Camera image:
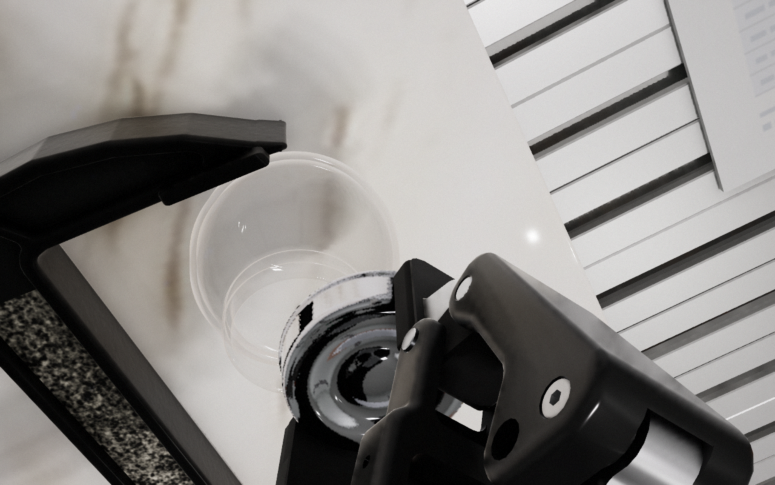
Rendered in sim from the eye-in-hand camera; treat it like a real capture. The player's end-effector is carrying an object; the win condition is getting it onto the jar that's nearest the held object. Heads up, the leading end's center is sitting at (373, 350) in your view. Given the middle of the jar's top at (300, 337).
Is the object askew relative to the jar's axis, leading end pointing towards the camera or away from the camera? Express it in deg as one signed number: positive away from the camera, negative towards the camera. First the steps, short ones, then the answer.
Leading end at (373, 350)
10 mm back along its center line: (378, 372)
If it were straight, that would be at (378, 373)
The difference has a component of 0.3 px towards the camera
At about 2.92 px/mm, that's 0.3 / 2.92 = 0.1 mm
Its back end leans asin(0.1 / 10) = 1° that way, so its leading end points away from the camera
Answer: +1
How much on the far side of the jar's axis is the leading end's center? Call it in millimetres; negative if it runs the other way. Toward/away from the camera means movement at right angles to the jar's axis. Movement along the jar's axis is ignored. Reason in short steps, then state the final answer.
Leading end at (373, 350), jar at (300, 337)
Gap along the axis ≈ 26.0 mm
Pushed straight on, it lands at (364, 298)
Its miss has a component of 31.2 px towards the camera
Scale that way ≈ 2.64 px/mm
Offset = 31.2 / 2.64 = 11.8 mm
Answer: -11.8
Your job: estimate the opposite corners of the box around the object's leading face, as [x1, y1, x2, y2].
[278, 268, 466, 422]
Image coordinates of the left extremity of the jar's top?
(223, 347)
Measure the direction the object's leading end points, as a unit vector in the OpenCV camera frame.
[-0.14, -0.48, 0.87]
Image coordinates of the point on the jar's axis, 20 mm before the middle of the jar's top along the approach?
(302, 379)
